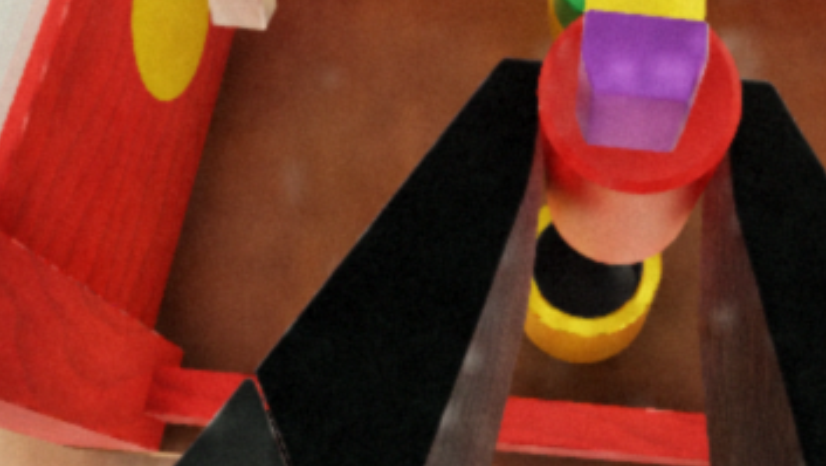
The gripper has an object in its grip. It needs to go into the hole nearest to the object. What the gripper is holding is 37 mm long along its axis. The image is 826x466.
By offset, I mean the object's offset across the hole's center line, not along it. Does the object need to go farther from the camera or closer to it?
Farther from the camera, by 4 mm.
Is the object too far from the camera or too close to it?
Too close to the camera, by 4 mm.
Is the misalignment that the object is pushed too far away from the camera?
No
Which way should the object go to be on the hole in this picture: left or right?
left
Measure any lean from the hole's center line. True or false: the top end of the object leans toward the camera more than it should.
True
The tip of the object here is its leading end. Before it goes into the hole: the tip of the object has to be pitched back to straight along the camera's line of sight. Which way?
Toward the lens
